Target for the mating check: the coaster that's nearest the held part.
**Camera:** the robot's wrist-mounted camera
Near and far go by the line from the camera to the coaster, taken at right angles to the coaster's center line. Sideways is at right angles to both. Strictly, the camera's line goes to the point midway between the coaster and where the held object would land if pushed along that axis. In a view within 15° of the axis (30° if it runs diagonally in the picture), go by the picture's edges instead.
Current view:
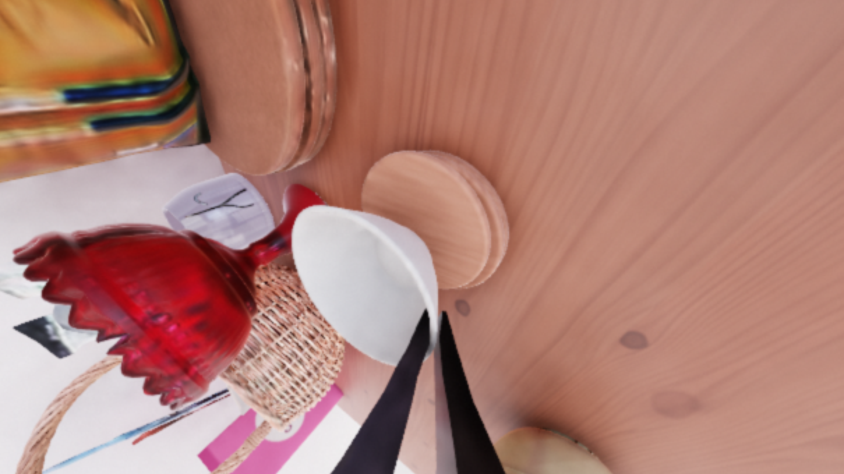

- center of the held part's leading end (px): (403, 256)
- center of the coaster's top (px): (416, 229)
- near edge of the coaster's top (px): (464, 187)
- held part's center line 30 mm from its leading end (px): (367, 285)
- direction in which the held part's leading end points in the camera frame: [0.51, -0.44, 0.74]
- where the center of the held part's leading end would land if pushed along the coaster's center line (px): (416, 244)
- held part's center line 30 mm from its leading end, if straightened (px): (366, 288)
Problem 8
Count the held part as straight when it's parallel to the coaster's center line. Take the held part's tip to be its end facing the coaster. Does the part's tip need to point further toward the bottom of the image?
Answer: No
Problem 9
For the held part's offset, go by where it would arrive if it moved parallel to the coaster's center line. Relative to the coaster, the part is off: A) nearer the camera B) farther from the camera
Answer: B
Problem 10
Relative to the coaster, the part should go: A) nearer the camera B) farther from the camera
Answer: A
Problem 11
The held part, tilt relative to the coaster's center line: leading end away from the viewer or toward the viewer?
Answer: away
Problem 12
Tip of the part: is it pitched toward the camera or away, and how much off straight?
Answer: Away, 4°
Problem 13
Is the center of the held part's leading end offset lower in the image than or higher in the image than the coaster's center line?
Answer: lower
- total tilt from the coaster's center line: 5°
